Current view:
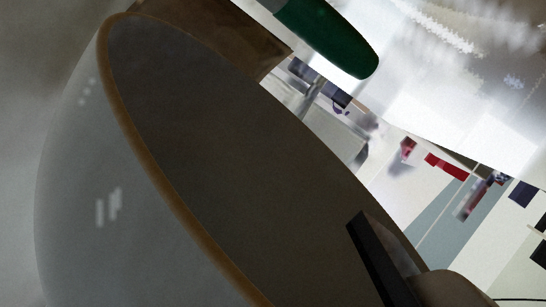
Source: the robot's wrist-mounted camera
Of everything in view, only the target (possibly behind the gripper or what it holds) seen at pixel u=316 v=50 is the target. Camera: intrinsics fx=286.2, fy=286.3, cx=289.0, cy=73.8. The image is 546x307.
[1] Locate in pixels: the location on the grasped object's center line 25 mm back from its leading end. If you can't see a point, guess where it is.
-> x=258, y=187
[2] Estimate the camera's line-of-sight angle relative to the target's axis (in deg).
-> 84
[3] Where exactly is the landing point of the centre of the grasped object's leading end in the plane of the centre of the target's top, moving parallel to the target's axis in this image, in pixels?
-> x=350, y=73
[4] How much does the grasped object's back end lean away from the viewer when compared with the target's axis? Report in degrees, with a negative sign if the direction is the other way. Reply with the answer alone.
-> 1
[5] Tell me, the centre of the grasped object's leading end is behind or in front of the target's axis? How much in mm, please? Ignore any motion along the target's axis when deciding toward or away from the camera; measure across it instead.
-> Can't tell exactly from this view: probably between 16 mm in front and 1 mm in front. I'd look again from closer, or from another side.
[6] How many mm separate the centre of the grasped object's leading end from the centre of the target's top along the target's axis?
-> 42 mm
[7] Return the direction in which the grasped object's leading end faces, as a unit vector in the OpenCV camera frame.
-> [0.68, -0.73, -0.04]
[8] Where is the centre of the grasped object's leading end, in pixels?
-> x=296, y=148
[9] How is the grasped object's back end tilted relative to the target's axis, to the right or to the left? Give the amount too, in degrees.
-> 7° left
